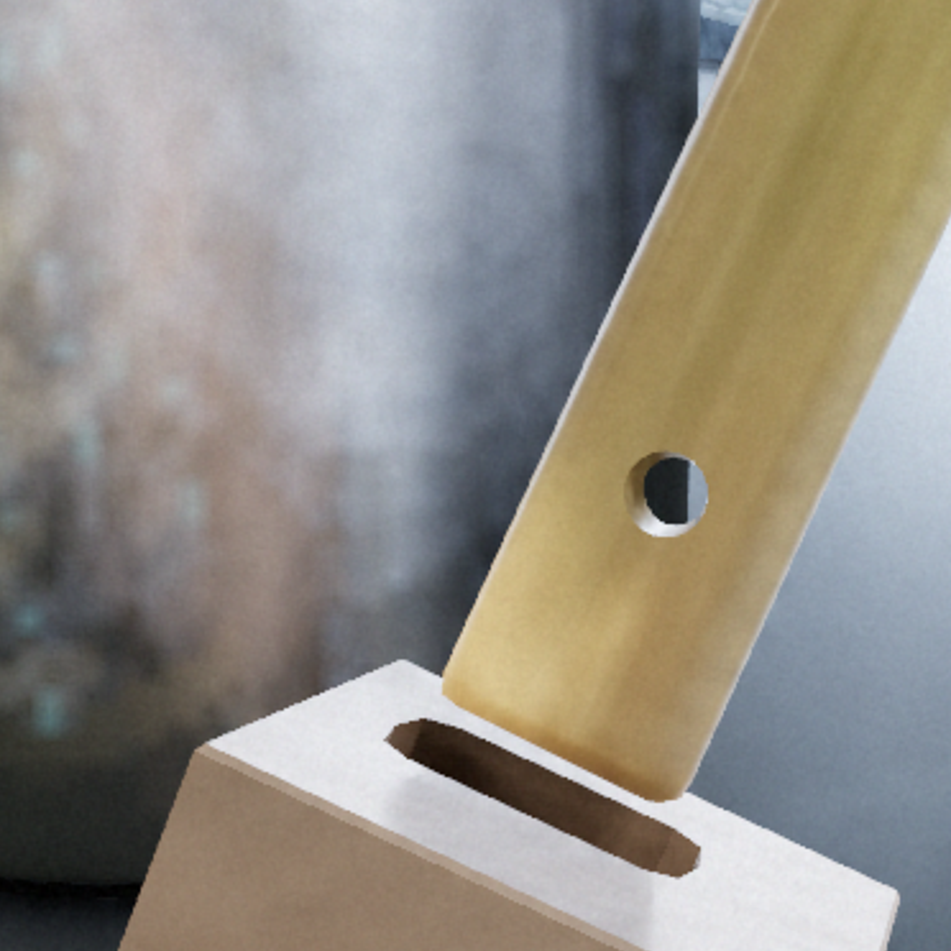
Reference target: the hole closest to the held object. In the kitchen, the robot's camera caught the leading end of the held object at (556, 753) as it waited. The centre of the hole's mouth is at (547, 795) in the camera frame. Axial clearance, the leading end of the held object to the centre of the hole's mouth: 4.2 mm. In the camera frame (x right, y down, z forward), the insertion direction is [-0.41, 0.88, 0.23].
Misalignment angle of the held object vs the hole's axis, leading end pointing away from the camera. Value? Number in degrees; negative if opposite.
0

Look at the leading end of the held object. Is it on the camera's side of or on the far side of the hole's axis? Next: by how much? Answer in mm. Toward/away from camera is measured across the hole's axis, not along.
Camera's side, 3.8 mm

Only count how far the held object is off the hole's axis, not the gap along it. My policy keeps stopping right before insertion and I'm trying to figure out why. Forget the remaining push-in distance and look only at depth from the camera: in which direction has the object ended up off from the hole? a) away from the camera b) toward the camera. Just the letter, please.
b
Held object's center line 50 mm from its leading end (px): (866, 70)
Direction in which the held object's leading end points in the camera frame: [-0.43, 0.88, 0.22]
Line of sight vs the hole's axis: 74°
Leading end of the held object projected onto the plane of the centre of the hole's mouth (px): (533, 806)
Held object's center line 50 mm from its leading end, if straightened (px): (850, 62)
